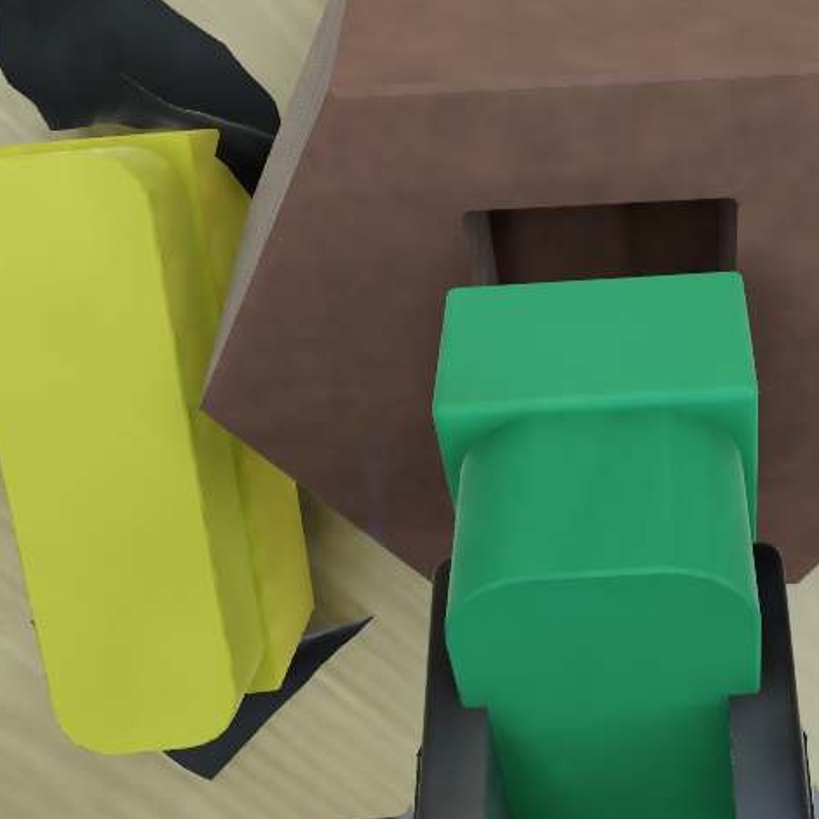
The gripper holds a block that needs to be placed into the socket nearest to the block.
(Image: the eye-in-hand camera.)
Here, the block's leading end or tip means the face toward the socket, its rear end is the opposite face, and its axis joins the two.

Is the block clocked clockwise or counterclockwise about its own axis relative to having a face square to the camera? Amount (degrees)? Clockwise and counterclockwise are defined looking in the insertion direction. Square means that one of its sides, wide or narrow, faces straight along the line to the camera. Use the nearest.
3° counterclockwise

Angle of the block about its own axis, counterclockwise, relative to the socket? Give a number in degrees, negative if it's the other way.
1

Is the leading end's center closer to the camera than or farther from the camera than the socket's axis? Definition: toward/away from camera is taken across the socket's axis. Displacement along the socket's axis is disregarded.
Closer

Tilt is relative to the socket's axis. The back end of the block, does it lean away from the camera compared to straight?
No

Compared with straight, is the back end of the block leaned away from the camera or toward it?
Toward the camera

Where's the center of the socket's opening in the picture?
[612, 391]

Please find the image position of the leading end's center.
[613, 488]

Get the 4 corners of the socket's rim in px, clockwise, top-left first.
[460, 211], [738, 197], [727, 527], [517, 538]

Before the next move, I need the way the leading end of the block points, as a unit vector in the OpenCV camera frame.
[-0.02, -0.70, 0.72]

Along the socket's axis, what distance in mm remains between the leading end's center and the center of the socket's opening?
24 mm

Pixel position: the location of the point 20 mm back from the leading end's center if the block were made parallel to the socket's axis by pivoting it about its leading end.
[618, 628]

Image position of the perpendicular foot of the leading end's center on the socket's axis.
[617, 530]

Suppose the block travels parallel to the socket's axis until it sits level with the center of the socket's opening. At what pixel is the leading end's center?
[608, 348]
